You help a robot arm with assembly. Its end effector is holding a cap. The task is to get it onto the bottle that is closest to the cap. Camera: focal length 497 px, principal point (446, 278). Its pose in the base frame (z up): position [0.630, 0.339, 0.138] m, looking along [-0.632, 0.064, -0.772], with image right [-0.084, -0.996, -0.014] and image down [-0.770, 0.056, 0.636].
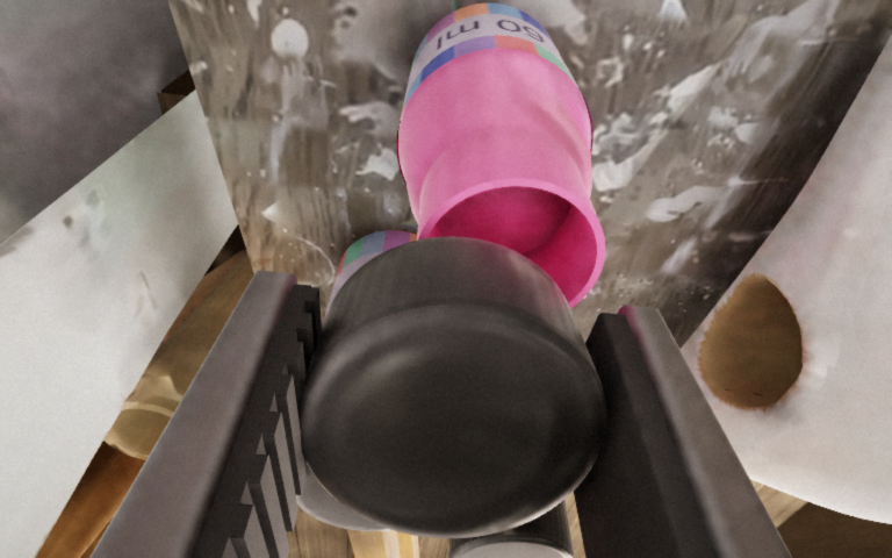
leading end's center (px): (449, 350)
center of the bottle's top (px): (509, 262)
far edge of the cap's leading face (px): (459, 442)
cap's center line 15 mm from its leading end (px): (452, 427)
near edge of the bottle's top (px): (508, 177)
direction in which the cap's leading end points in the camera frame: [-0.01, -0.46, 0.89]
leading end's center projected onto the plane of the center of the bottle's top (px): (450, 301)
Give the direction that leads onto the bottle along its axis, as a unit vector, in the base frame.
[0.00, 0.00, -1.00]
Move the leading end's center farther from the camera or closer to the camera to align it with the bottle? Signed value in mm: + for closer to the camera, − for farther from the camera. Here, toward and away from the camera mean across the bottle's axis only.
+6.9
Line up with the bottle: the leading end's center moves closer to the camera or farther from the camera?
closer
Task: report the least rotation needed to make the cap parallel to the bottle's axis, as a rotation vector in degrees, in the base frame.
[-2, -12, 0]
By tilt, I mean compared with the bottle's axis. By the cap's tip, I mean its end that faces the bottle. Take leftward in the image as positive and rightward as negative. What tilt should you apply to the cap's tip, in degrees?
-2°
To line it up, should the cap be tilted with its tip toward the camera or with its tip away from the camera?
Tilt it 12° with its tip toward the camera.
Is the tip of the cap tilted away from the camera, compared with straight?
Yes
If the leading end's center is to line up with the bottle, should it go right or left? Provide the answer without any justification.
right
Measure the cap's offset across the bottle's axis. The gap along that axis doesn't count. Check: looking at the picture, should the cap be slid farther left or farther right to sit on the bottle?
Farther right
